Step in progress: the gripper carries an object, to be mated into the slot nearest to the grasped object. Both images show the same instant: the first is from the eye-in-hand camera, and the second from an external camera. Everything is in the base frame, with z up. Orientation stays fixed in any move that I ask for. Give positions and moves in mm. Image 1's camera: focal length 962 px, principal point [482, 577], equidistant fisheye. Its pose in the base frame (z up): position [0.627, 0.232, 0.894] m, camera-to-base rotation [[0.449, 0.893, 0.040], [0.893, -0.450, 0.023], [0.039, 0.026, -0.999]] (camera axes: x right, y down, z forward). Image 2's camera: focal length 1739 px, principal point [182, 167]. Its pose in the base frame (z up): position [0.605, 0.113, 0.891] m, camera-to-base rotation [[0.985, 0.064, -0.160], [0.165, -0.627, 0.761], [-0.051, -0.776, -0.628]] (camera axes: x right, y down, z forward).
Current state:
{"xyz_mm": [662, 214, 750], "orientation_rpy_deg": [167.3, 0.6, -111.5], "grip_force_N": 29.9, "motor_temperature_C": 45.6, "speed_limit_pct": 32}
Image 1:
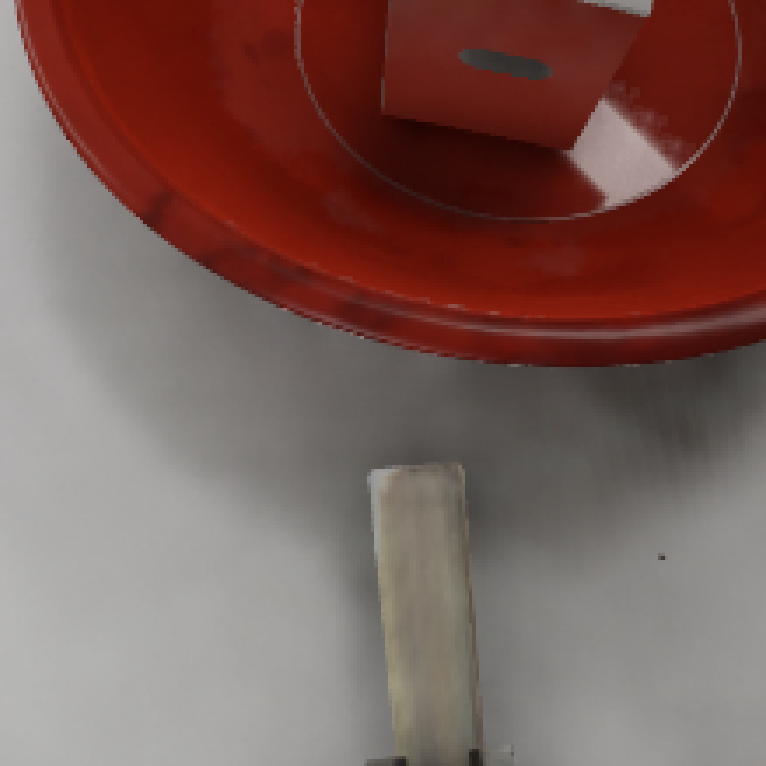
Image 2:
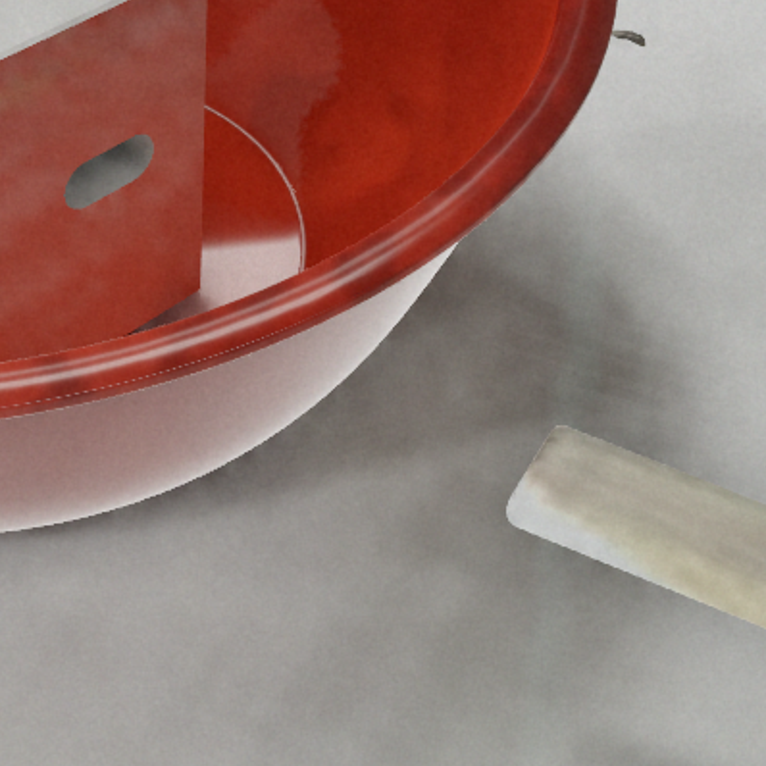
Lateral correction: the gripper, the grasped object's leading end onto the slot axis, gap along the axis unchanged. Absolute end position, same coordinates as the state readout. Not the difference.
[664, 216, 752]

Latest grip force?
29.9 N

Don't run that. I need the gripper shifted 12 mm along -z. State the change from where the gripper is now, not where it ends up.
[0, 0, -12]
